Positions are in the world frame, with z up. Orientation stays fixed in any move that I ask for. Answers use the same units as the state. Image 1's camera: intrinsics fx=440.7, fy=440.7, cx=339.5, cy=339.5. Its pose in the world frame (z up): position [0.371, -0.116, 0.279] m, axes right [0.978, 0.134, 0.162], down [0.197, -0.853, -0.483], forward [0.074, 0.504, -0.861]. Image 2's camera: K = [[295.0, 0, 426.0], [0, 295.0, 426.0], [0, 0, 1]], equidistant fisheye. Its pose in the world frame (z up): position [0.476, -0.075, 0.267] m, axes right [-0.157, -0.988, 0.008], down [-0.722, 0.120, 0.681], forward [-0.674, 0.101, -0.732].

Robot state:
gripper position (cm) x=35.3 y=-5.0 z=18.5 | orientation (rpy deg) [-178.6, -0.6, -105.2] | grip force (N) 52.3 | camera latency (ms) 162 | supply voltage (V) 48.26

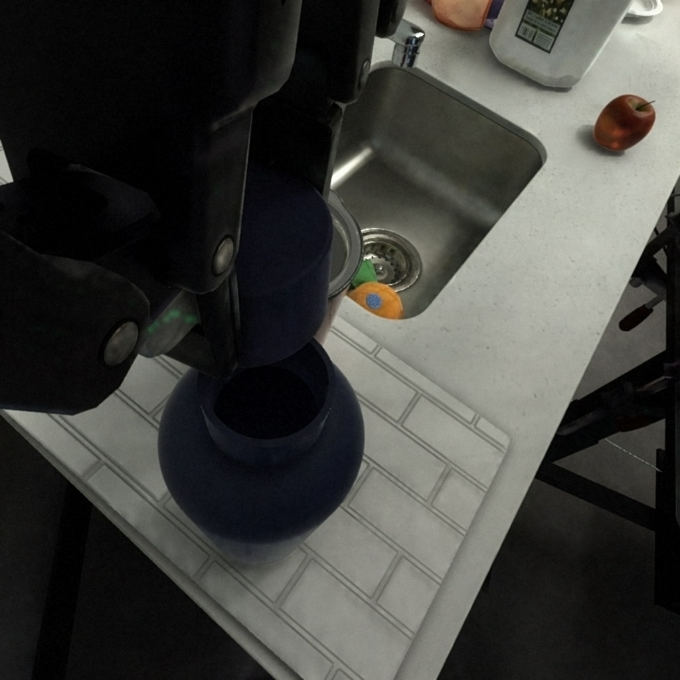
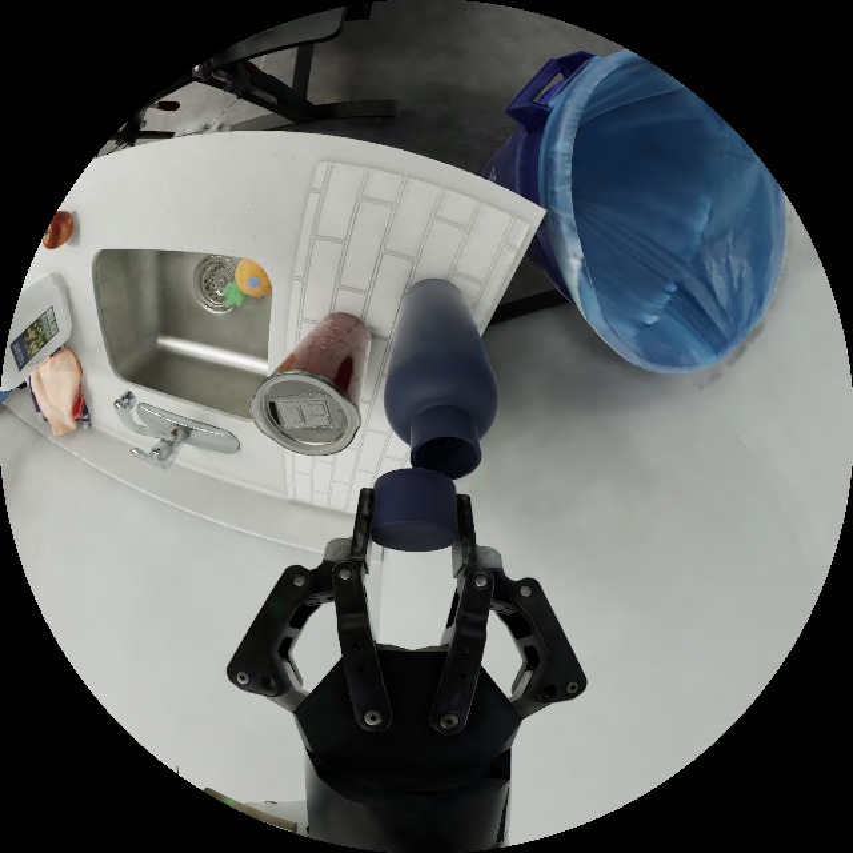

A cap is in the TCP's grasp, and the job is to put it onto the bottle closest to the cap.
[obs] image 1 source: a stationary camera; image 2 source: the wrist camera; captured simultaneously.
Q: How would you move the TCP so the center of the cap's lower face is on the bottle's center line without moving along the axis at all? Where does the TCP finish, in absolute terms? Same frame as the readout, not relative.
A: x=36.2 y=-6.7 z=18.5
